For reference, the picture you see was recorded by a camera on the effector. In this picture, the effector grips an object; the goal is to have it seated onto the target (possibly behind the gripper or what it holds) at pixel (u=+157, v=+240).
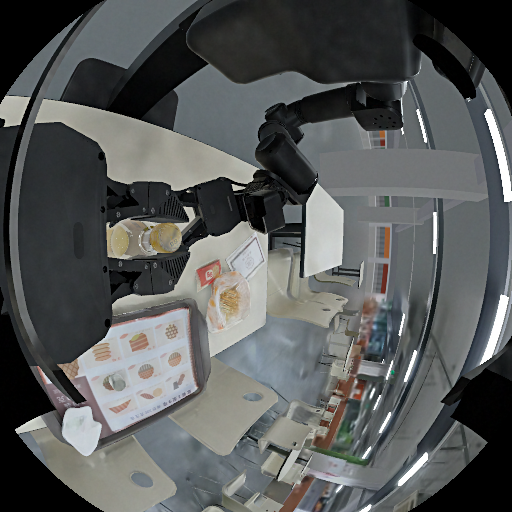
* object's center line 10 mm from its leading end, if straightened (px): (166, 237)
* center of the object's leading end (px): (161, 238)
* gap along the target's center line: 1 mm
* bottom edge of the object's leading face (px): (162, 252)
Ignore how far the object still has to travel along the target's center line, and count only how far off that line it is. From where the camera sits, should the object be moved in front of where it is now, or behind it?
in front
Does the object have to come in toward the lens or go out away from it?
in
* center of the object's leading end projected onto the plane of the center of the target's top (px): (161, 238)
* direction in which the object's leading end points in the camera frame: [-0.85, -0.04, 0.52]
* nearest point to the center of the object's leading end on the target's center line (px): (158, 240)
